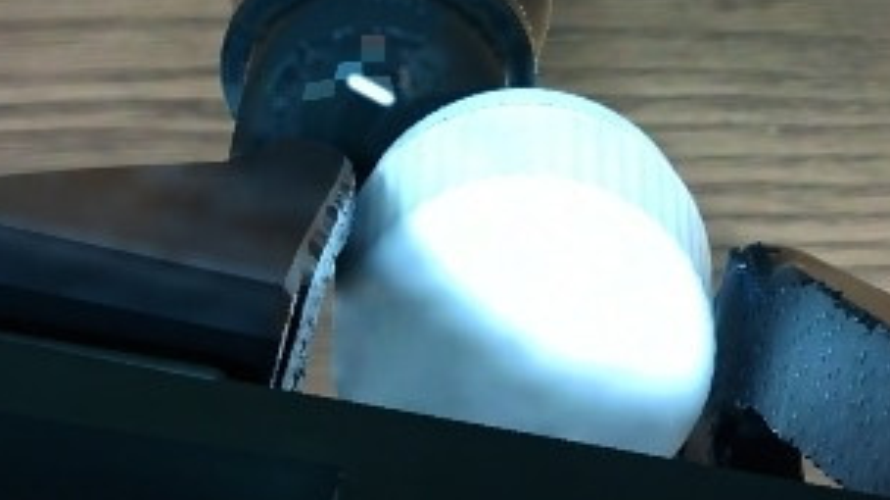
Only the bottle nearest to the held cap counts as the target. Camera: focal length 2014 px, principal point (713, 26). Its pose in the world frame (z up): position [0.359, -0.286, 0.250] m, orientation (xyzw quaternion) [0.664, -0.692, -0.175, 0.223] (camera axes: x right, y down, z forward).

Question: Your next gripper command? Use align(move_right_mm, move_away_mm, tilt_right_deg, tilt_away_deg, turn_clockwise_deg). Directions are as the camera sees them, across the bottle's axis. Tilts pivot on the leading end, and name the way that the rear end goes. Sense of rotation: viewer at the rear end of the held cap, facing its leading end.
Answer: align(-13.7, -0.7, 1, 14, 0)
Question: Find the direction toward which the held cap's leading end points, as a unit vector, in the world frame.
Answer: [-0.24, 0.02, -0.97]
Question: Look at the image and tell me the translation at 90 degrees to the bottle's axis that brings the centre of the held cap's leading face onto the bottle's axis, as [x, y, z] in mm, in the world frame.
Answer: [2.5, 13.5, 0.0]
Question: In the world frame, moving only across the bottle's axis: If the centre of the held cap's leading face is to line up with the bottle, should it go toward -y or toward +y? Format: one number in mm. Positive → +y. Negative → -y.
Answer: 13.5
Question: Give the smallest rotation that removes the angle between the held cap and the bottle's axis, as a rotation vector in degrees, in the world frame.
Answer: [-1, -14, 0]
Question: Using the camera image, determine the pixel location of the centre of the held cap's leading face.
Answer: (524, 245)
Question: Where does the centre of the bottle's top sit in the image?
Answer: (368, 175)
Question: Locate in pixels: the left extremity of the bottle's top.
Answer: (226, 168)
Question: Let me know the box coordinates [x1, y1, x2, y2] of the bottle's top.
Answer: [228, 61, 506, 282]
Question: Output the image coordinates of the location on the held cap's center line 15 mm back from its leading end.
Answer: (524, 326)
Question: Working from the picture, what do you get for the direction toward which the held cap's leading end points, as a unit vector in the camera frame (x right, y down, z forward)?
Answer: [-0.09, -0.32, 0.94]
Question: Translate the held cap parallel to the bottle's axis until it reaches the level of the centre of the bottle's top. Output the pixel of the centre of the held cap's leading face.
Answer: (524, 189)
